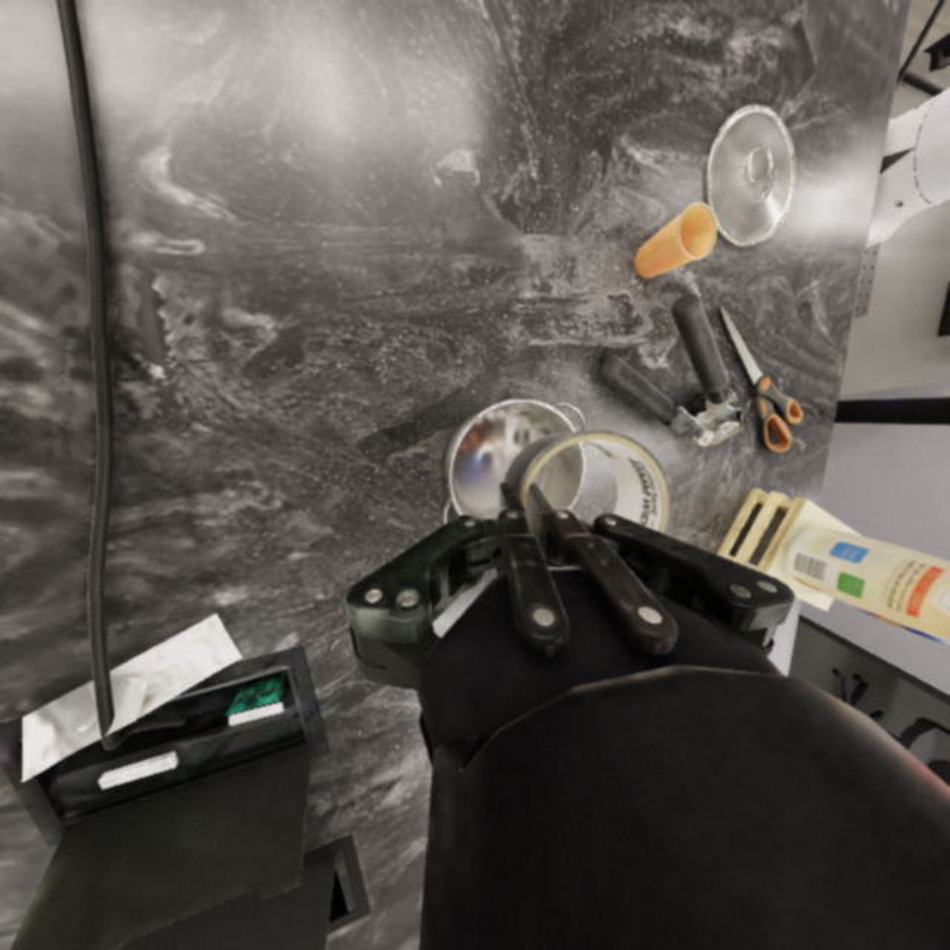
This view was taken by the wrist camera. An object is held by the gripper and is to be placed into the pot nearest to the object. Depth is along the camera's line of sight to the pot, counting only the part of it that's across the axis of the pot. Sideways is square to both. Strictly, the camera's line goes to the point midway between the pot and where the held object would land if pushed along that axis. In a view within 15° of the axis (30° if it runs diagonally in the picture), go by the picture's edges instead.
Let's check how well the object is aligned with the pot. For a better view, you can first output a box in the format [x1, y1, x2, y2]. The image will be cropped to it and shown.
[400, 340, 660, 600]
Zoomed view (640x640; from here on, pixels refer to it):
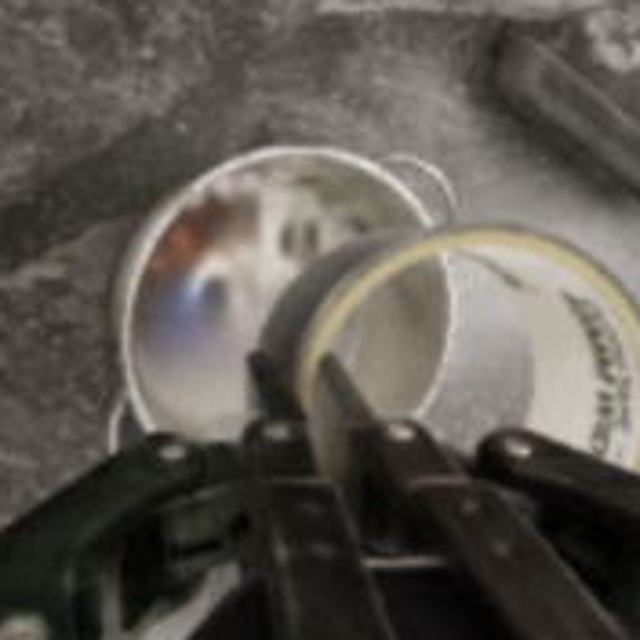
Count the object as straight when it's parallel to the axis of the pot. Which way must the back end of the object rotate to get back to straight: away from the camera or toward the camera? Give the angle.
Away from the camera, 14°
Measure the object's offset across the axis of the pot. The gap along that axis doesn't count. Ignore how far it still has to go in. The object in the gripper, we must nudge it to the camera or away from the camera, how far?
To the camera, 14.0 mm.
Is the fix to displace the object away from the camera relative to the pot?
No
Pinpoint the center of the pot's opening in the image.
(298, 332)
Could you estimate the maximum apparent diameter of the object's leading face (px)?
309 px
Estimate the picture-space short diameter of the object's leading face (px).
294 px
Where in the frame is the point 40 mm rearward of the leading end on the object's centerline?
(460, 414)
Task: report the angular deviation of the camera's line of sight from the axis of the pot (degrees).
27°
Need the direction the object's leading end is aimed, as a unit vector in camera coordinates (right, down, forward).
[-0.04, -0.11, 0.99]
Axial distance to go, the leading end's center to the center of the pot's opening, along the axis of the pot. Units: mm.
Unclear at this size: about 23 to 49 mm. A closer look would help.
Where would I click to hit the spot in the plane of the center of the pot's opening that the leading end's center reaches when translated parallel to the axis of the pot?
(330, 349)
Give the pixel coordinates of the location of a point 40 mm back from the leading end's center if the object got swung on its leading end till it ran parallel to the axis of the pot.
(496, 428)
